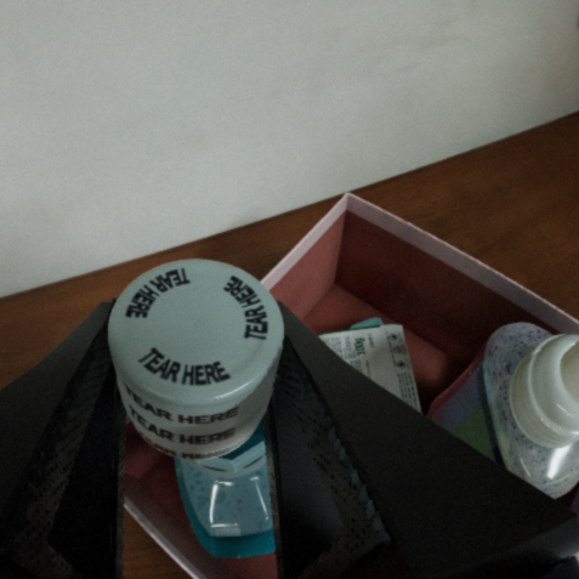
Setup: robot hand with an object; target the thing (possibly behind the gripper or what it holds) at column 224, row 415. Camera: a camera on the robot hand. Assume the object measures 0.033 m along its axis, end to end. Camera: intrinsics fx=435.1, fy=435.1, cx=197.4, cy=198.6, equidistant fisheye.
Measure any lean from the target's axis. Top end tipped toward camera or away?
away
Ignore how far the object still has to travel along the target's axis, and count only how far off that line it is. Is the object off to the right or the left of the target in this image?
The left
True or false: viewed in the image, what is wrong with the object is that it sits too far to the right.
False
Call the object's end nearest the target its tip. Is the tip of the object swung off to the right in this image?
No.
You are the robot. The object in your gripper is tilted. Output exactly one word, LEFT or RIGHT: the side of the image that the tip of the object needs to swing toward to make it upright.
RIGHT
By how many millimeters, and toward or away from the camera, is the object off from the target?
4 mm away from the camera.
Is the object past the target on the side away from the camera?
Yes
